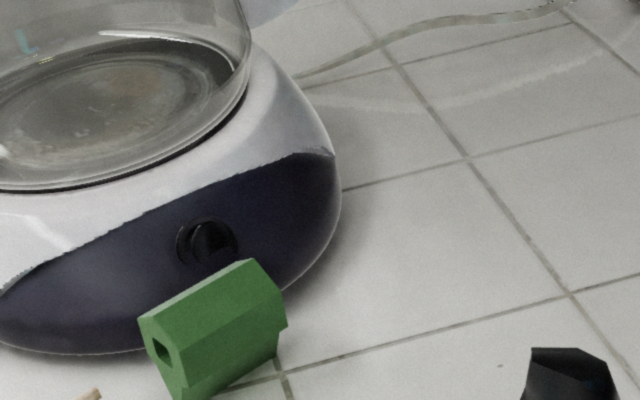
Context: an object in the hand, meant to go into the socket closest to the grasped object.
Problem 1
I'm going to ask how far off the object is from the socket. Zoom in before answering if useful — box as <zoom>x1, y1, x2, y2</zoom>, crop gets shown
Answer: <zoom>40, 260, 180, 400</zoom>
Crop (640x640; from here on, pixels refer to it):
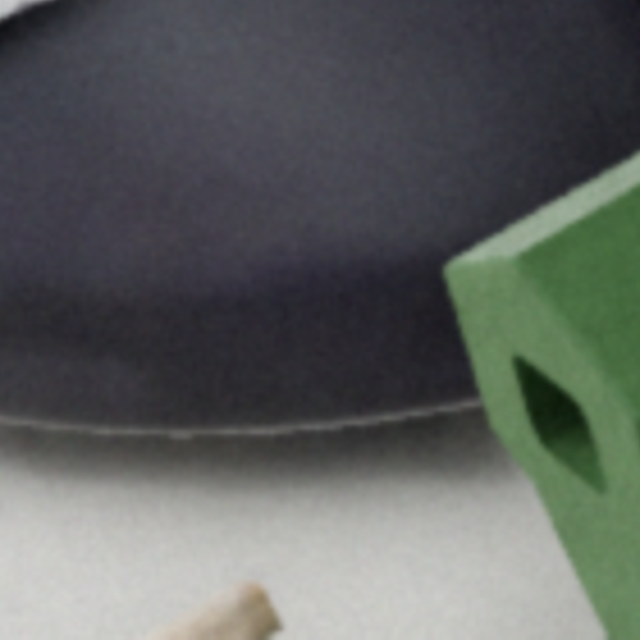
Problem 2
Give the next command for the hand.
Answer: Twist the object 27.3 degrees clockwise, as seen from its tail end. Then slide it straight in.
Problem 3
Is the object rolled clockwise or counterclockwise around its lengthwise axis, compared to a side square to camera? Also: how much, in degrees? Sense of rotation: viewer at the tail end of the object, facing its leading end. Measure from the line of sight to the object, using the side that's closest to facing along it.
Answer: Unclear from this view: somewhere between 21.0 degrees clockwise and 8.0 degrees counterclockwise. I'd look again from closer, or from another side.
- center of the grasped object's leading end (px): [261, 604]
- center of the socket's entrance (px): [559, 424]
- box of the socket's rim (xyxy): [507, 344, 612, 505]
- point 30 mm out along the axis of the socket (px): [206, 635]
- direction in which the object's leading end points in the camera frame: [0.76, -0.42, 0.49]
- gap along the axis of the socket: 25 mm
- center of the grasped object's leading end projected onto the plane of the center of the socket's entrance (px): [559, 426]
